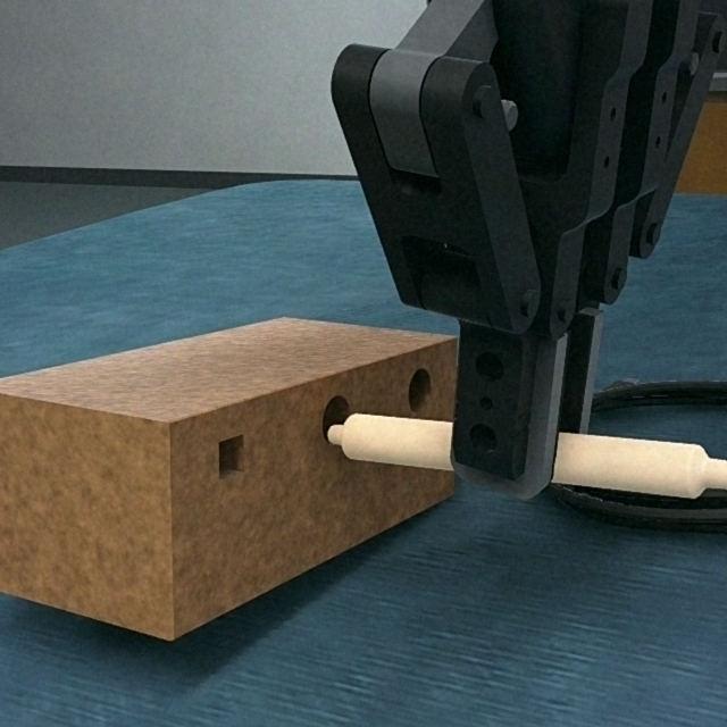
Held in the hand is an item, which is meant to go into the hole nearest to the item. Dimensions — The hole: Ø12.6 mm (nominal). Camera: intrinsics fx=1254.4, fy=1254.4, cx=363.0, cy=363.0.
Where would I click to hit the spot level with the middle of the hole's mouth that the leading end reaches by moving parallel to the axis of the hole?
(322, 432)
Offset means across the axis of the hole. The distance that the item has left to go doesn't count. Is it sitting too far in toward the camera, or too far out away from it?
Too far in toward the camera
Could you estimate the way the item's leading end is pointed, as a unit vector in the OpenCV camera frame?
[-0.83, -0.05, 0.55]
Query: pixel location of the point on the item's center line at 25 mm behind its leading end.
(419, 443)
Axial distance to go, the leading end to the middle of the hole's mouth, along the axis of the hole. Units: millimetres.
2.7 mm
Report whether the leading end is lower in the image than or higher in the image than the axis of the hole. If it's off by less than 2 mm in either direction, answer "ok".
Lower
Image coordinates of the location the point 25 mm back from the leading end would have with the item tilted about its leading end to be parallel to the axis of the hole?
(420, 448)
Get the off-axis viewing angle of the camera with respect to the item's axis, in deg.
55 deg
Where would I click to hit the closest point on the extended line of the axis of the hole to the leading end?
(345, 421)
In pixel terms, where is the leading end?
(331, 434)
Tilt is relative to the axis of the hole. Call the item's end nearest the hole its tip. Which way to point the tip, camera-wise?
Toward the camera.
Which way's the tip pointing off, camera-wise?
Away from the camera.
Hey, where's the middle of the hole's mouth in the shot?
(336, 420)
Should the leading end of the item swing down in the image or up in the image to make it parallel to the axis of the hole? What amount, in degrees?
Up, 3 deg
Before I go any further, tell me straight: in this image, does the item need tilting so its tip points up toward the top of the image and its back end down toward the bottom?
Yes
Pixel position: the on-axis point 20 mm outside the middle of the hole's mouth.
(405, 431)
